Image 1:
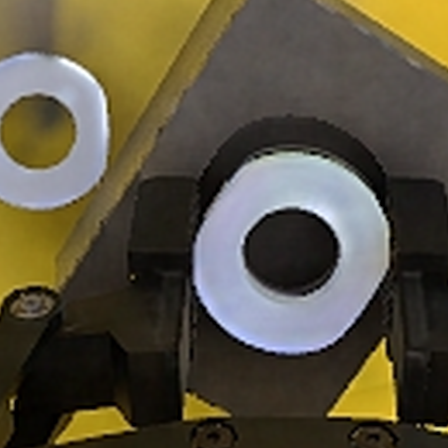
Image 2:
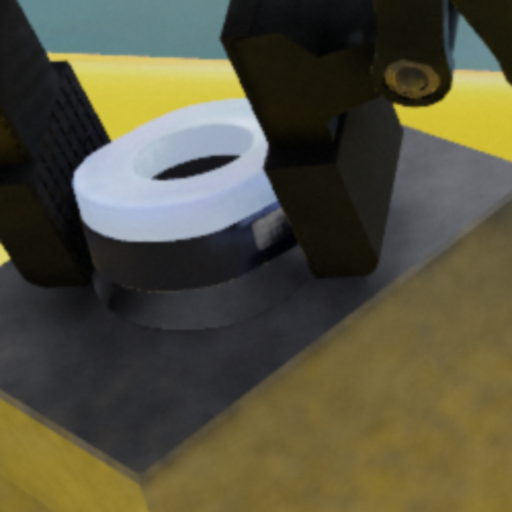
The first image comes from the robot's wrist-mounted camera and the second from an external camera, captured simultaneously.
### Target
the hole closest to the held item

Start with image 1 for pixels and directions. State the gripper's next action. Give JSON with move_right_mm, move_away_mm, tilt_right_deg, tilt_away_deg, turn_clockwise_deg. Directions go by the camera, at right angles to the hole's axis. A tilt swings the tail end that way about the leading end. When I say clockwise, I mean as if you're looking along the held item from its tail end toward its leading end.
{"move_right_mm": 0.0, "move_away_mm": -2.1, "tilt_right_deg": 1, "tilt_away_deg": 8, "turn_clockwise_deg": 0}
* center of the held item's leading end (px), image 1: (290, 241)
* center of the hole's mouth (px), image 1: (288, 218)
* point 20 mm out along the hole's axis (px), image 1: (293, 270)
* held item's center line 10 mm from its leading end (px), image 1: (291, 257)
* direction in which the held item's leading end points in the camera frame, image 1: [0.00, -0.22, 0.98]
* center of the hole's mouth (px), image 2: (222, 245)
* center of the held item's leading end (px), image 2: (211, 231)
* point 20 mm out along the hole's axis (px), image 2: (178, 95)
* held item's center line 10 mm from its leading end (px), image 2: (191, 150)
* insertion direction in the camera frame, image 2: [0.28, 0.76, 0.58]
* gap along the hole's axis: 3.5 mm
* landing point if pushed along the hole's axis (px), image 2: (219, 256)
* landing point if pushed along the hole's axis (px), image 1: (289, 232)
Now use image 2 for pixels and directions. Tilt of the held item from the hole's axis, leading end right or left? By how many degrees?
left, 2°
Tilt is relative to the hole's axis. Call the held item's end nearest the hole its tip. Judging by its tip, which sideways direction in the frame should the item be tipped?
Right
